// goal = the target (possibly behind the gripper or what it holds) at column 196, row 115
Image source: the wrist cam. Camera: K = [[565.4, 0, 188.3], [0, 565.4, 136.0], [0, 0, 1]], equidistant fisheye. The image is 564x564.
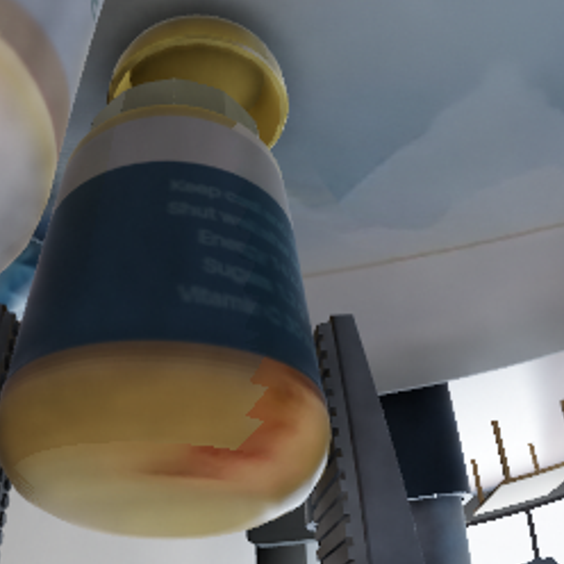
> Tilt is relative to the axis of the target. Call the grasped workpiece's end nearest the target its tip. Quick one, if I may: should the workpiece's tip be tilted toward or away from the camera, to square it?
Toward
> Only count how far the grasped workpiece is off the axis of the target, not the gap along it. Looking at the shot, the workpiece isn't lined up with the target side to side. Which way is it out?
Left
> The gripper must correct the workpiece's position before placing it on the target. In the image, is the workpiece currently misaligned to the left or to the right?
To the left
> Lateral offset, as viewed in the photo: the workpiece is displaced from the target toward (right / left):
Left
